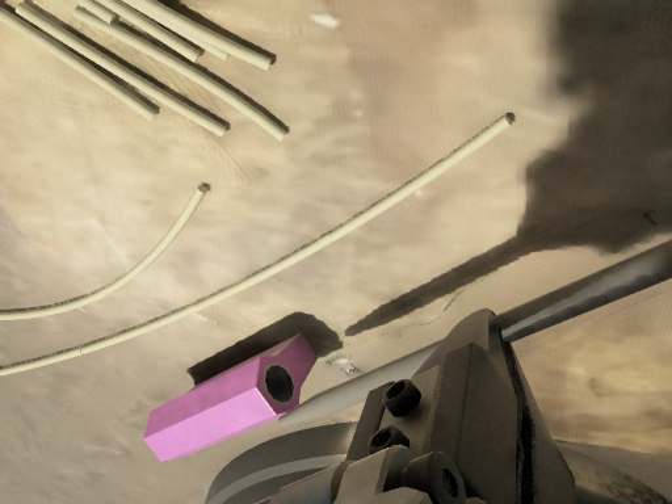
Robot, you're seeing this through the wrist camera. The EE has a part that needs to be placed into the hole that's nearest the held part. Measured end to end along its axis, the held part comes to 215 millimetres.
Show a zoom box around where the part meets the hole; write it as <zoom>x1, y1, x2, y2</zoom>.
<zoom>220, 324, 400, 504</zoom>
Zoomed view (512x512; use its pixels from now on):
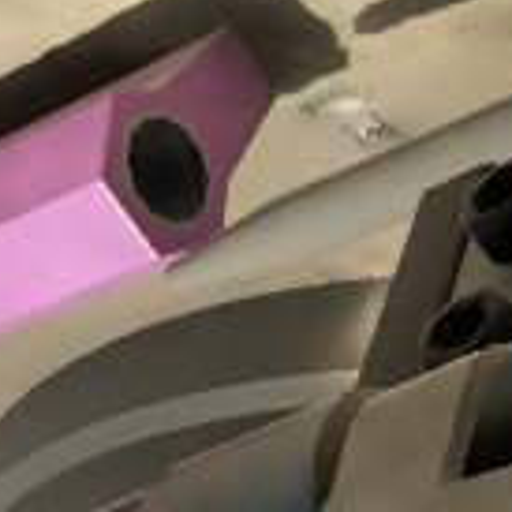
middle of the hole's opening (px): [168, 169]
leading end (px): [174, 277]
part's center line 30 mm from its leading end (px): [421, 174]
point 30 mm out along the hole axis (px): [412, 59]
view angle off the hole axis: 48°
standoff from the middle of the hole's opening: 0.001 m
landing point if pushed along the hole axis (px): [167, 280]
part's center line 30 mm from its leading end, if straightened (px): [430, 174]
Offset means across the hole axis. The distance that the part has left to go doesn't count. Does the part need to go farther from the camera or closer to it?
Farther from the camera, by 5 mm.
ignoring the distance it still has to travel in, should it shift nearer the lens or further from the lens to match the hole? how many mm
further from the lens, 5 mm
